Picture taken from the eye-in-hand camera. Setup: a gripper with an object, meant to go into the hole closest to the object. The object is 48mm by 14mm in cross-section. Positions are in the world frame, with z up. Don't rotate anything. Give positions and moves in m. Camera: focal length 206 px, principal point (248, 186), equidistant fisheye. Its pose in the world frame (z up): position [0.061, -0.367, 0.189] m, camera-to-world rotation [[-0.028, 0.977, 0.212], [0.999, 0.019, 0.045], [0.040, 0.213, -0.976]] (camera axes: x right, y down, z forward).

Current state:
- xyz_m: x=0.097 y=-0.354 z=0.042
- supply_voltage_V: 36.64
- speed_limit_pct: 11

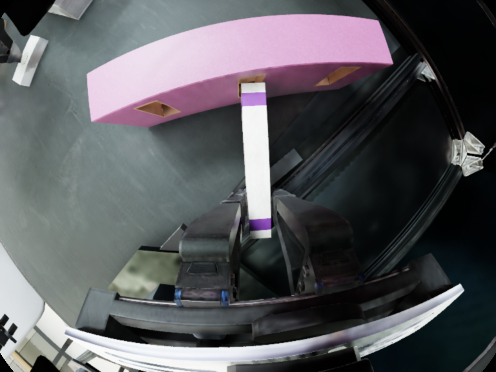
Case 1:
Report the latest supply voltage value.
36.64 V
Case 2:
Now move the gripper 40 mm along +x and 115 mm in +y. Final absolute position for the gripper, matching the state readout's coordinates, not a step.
x=0.137 y=-0.239 z=0.042
